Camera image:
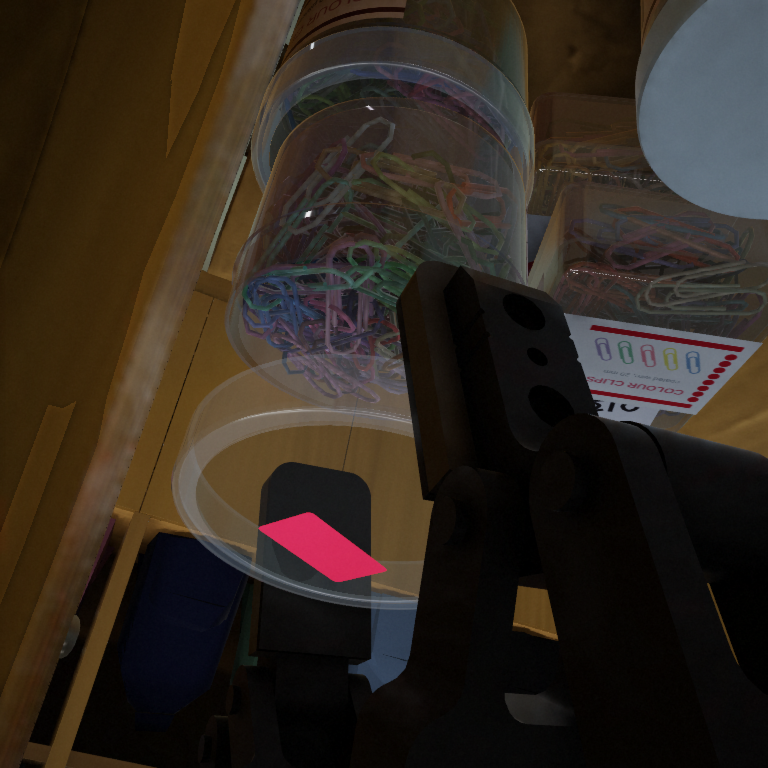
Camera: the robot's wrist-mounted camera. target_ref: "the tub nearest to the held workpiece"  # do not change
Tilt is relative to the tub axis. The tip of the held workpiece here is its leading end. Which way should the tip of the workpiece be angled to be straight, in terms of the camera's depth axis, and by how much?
Toward the camera, 11°

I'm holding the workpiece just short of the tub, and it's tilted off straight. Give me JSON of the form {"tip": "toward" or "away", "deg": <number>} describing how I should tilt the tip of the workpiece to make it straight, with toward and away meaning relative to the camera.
{"tip": "toward", "deg": 11}

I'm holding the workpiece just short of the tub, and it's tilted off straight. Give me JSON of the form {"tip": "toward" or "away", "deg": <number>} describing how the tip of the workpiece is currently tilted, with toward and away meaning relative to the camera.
{"tip": "away", "deg": 11}

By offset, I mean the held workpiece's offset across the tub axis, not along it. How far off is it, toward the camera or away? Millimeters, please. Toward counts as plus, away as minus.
+7 mm

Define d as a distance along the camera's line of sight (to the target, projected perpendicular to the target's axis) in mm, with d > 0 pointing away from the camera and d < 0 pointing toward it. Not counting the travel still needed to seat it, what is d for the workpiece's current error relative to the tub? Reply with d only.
-7

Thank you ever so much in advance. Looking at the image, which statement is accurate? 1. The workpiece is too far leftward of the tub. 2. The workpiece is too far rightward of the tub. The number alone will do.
2
